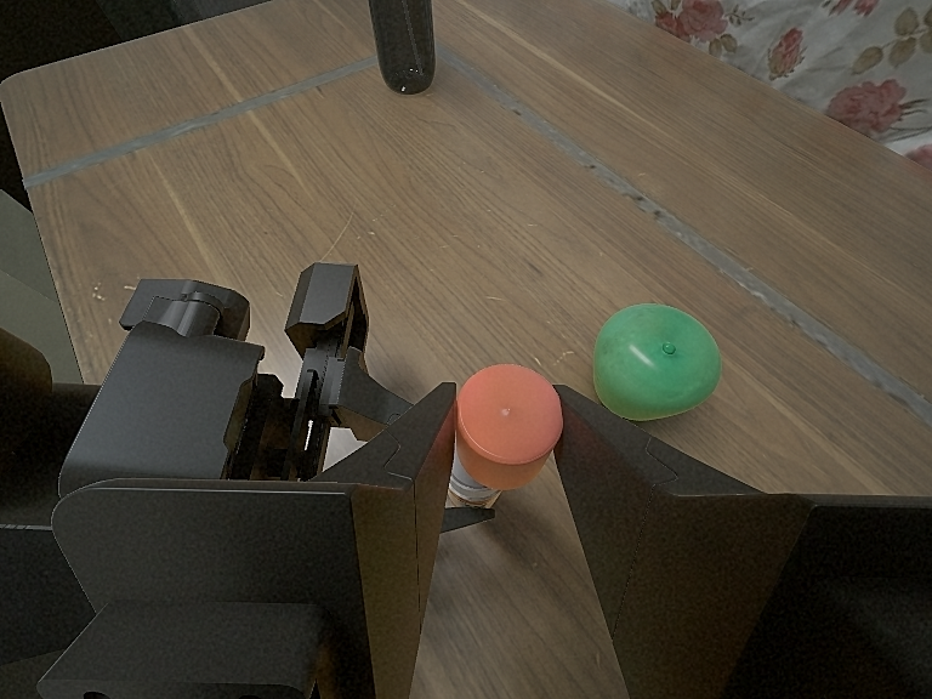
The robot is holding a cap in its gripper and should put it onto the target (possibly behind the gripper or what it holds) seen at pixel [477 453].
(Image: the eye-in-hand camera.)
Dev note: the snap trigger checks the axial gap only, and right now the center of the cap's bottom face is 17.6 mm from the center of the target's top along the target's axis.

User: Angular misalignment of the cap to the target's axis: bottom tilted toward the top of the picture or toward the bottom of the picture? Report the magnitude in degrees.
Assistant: down, 6°
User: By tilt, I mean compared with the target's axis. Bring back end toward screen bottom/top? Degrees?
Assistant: Toward screen bottom, 6°
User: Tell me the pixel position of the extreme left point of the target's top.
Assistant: x=441, y=453
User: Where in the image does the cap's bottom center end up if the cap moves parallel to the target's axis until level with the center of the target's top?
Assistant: x=496, y=455
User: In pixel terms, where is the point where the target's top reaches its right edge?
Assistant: x=513, y=453
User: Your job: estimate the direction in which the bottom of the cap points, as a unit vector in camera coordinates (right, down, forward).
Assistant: [-0.01, 0.54, 0.84]
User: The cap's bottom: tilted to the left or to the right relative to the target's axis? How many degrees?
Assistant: 0°
